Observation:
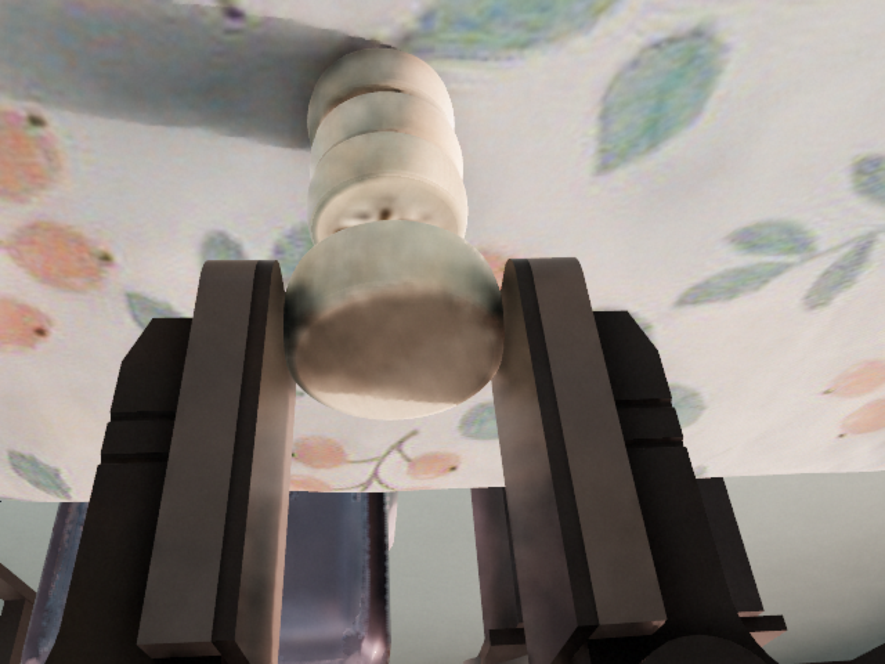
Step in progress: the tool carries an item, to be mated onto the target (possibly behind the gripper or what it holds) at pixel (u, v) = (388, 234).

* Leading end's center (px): [392, 293]
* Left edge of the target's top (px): [308, 236]
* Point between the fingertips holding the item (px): [396, 362]
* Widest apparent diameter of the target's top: 157 px
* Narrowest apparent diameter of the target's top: 110 px
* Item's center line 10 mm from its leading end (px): [395, 361]
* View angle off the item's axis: 46 degrees
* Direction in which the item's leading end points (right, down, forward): [-0.07, -0.76, 0.65]
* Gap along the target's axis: 24.3 mm
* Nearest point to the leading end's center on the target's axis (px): [392, 368]
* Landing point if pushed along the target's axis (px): [387, 153]
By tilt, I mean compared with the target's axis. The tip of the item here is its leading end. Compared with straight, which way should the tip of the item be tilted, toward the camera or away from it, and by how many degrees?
Toward the camera, 4°
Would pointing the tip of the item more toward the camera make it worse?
No
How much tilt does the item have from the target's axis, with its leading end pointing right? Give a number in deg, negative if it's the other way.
0
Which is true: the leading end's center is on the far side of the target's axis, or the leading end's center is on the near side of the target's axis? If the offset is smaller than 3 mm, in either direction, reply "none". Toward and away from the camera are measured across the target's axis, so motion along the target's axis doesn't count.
Near side
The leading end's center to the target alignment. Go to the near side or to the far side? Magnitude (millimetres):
15.7 mm to the far side
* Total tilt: 4 degrees
